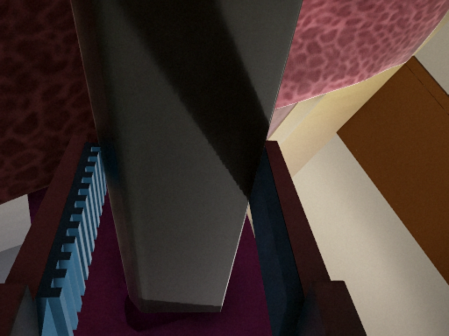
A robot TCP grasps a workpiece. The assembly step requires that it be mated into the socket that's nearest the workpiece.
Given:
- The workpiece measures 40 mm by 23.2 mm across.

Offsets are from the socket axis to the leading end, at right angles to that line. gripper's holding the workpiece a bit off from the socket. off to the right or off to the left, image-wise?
to the right

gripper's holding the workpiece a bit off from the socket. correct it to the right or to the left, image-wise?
to the left

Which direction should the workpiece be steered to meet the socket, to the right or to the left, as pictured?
It should be steered to the left.

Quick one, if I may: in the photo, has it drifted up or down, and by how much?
Up, 2 mm

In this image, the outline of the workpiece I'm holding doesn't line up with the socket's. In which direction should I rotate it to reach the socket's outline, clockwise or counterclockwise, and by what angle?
Counterclockwise, 15°.

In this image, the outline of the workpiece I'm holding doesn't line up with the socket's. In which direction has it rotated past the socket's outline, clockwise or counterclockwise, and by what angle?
Clockwise, 15°.

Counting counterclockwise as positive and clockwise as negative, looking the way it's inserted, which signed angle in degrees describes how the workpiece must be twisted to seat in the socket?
15°

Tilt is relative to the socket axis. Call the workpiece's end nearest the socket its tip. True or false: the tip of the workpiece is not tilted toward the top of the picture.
True

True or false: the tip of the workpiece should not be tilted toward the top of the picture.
False

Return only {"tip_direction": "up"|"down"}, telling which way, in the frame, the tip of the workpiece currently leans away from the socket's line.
{"tip_direction": "down"}
